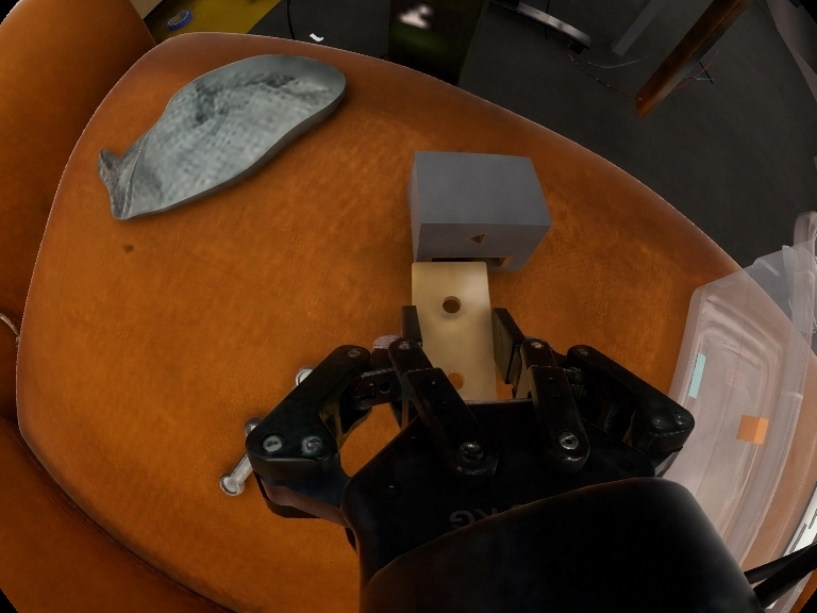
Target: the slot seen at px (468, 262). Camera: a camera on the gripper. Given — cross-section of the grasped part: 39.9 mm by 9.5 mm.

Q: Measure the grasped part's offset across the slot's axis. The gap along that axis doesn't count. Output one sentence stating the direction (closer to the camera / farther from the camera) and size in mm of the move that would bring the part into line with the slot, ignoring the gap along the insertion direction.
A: Move it 2.3 mm farther from the camera.

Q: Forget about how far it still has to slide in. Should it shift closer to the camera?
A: No

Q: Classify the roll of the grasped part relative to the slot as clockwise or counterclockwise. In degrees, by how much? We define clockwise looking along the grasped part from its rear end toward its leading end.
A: Counterclockwise, 5°

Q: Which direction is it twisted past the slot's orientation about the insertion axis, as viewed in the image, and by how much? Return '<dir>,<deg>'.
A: counterclockwise,5

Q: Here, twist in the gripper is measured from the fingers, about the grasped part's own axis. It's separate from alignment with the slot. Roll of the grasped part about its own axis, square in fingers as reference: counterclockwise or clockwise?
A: Counterclockwise

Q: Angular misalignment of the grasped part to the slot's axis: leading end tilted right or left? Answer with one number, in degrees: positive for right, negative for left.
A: +3

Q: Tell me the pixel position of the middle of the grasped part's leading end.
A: (448, 265)

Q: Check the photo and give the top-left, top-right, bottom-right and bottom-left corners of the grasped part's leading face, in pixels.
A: (411, 262), (486, 261), (483, 269), (412, 270)

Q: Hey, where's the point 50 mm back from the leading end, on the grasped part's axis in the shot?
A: (452, 356)

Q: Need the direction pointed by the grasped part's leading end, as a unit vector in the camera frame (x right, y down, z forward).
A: [0.00, -0.94, 0.35]

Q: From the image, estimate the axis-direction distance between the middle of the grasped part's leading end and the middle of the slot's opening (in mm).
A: 1.6 mm

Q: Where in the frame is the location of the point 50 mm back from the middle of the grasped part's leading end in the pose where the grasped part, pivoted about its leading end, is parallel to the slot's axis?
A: (458, 355)

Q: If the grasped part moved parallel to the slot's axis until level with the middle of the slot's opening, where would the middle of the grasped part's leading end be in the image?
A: (448, 262)
